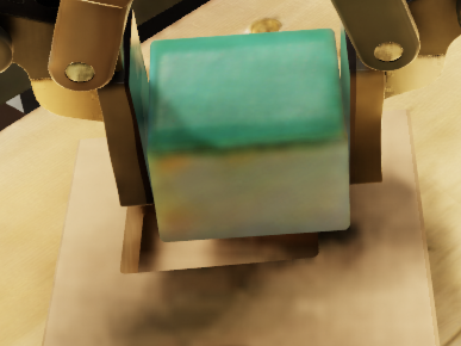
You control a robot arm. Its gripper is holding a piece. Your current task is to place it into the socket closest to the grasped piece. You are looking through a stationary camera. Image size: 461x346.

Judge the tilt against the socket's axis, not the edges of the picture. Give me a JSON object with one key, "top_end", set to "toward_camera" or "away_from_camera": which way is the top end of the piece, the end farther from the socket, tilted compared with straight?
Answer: {"top_end": "toward_camera"}
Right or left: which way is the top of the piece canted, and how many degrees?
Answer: Right, 3 degrees
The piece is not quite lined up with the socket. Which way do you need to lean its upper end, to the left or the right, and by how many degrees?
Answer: To the left, 3°
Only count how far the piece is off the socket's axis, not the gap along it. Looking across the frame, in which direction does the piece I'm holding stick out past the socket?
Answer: To the right.
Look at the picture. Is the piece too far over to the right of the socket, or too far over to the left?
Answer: right
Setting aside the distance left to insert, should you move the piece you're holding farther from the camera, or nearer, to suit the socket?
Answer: Nearer
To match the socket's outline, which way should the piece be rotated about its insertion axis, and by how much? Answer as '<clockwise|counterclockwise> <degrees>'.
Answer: clockwise 2
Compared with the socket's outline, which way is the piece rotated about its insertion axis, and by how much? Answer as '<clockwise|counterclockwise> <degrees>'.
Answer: counterclockwise 2
